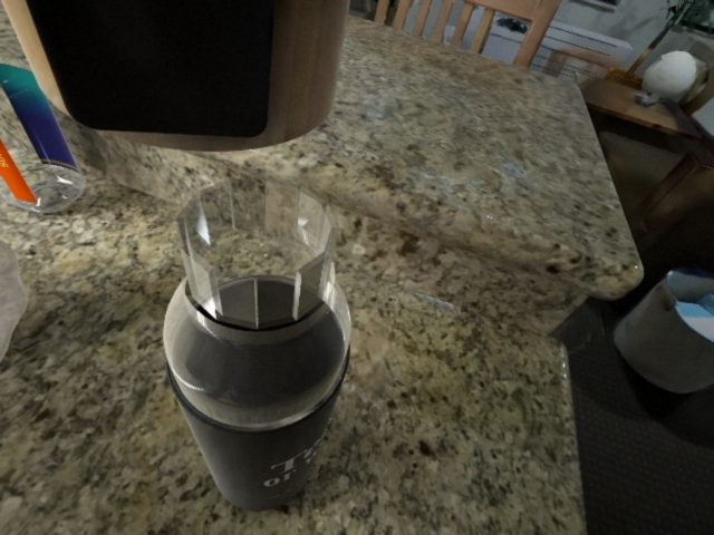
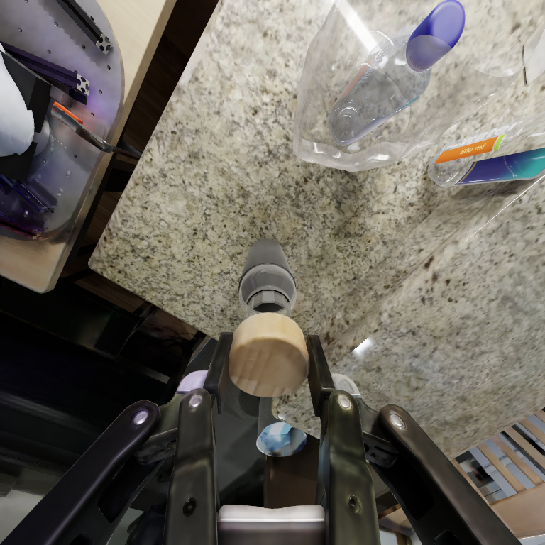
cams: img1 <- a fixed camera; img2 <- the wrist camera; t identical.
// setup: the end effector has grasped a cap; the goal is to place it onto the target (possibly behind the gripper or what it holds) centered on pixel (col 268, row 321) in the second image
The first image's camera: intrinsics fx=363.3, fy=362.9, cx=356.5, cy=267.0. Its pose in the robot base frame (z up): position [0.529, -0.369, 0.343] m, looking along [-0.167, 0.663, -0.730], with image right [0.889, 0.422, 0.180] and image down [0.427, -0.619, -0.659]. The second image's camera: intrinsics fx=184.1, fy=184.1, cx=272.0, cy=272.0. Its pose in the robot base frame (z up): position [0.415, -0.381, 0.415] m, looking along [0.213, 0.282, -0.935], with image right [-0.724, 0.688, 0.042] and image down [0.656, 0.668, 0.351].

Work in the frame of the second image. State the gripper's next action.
Shift the cap 10.4 mm away from the camera. Then guide it straight on.
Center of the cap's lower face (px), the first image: [203, 78]
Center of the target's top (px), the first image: [261, 222]
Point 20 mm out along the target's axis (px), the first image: [259, 159]
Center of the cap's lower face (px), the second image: [268, 341]
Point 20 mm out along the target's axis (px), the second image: [269, 336]
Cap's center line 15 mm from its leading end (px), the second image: [268, 359]
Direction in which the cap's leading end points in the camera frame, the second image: [-0.02, -0.37, 0.93]
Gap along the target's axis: 38.5 mm
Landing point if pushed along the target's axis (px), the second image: [267, 311]
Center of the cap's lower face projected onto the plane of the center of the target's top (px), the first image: [222, 229]
